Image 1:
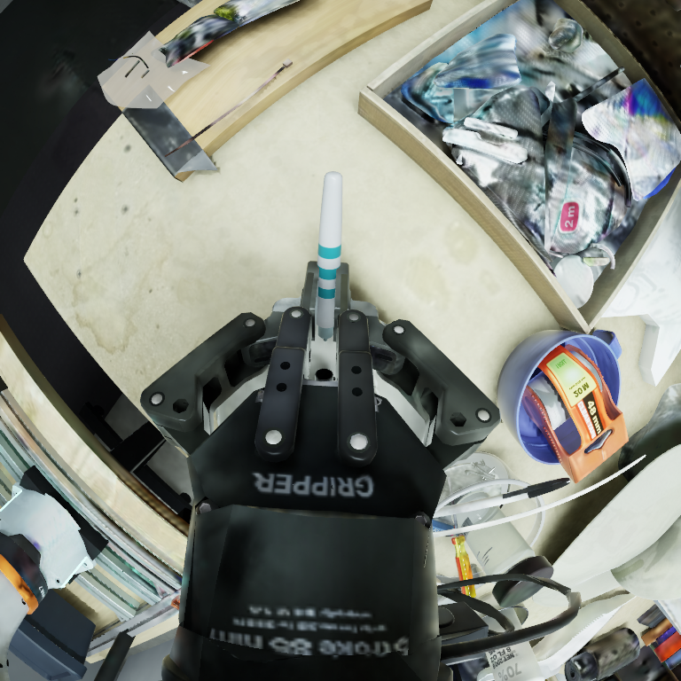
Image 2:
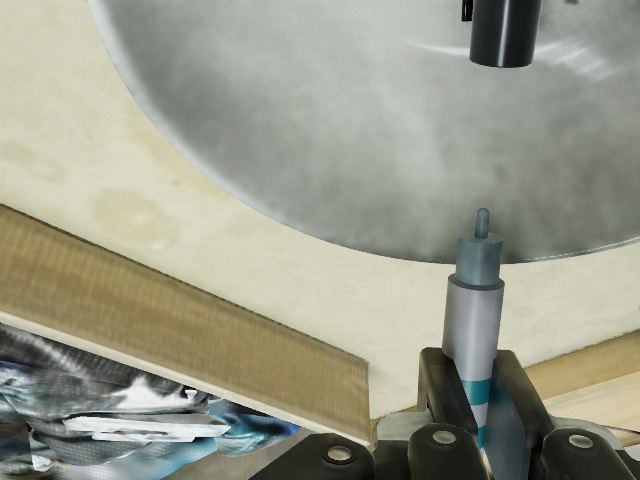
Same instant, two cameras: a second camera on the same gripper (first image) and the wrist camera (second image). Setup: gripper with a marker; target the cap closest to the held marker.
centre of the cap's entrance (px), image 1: (324,374)
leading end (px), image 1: (325,340)
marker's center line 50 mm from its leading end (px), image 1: (328,273)
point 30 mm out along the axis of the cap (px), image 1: (324,338)
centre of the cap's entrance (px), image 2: (500,61)
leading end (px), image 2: (483,207)
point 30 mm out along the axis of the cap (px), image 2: (483,200)
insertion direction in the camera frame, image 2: [0.00, -0.89, -0.45]
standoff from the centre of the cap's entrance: 30.2 mm
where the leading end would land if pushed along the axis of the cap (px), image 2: (500,64)
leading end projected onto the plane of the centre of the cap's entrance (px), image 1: (324,377)
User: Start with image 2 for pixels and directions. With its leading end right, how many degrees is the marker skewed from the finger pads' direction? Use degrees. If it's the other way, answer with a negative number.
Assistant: 0
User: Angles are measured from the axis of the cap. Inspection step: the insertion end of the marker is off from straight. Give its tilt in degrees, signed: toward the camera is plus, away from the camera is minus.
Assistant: -10°
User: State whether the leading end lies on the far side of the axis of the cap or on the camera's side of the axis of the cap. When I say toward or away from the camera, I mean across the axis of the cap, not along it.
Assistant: camera's side
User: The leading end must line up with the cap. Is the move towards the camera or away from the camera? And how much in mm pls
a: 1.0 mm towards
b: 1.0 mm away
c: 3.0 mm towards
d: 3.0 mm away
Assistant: d
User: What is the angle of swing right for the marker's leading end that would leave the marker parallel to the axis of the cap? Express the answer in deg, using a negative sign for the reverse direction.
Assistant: 1
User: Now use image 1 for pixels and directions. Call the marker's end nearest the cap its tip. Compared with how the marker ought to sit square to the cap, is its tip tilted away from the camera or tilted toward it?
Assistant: Away from the camera
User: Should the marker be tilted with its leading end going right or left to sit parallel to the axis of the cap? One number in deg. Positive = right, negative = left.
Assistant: 1
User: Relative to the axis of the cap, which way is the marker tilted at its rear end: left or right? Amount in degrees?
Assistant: right, 1°
